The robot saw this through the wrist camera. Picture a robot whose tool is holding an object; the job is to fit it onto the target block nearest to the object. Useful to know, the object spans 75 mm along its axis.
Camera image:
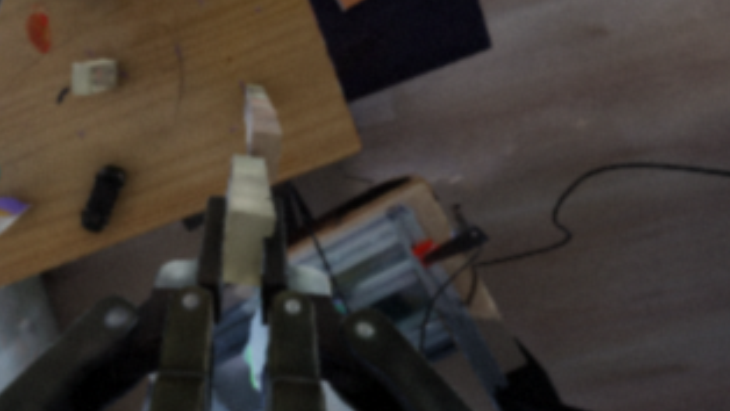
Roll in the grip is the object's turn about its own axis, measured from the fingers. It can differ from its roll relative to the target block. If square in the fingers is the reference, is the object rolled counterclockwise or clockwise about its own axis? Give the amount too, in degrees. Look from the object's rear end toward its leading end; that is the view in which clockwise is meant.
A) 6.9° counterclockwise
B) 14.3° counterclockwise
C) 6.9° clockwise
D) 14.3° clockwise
C
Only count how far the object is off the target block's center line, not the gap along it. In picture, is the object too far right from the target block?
No
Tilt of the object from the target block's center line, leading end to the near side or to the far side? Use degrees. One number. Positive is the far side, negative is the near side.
+0.9
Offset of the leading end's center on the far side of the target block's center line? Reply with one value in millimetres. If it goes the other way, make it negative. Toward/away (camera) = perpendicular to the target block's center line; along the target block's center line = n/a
+10
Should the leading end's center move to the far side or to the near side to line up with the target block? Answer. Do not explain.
Near side
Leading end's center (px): (244, 180)
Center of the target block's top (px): (264, 157)
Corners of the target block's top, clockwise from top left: (251, 131), (283, 134), (277, 184), (246, 180)
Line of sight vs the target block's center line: 15.8°
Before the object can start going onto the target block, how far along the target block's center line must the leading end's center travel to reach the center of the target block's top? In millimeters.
Hard to tell at this size: about 0 to 23 mm. A closer look would settle it.
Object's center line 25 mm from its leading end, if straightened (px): (244, 198)
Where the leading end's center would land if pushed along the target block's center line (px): (244, 178)
